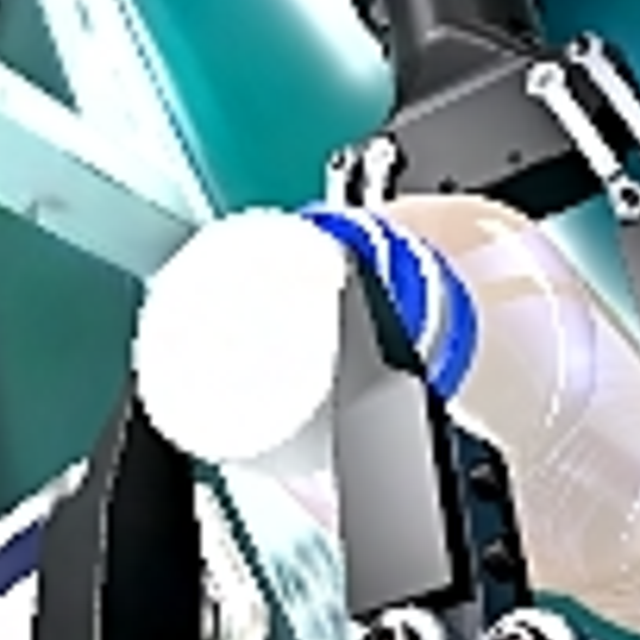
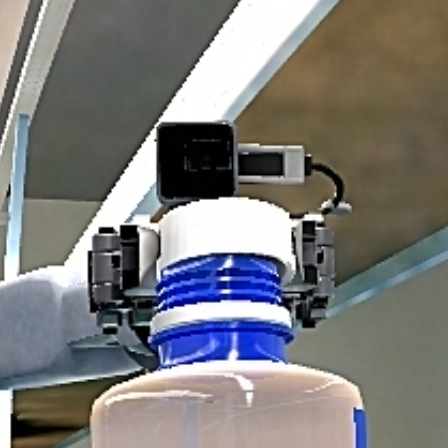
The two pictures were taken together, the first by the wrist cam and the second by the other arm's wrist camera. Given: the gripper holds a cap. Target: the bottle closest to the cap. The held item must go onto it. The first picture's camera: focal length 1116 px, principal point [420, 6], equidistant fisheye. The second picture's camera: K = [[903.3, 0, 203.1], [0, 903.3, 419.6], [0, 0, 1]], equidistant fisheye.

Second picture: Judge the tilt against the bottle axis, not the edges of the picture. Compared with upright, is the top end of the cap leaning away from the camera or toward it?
away

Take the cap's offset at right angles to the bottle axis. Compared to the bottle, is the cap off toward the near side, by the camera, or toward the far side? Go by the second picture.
Toward the far side, 12 mm.

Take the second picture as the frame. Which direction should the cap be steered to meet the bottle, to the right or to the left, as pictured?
It should be steered to the left.
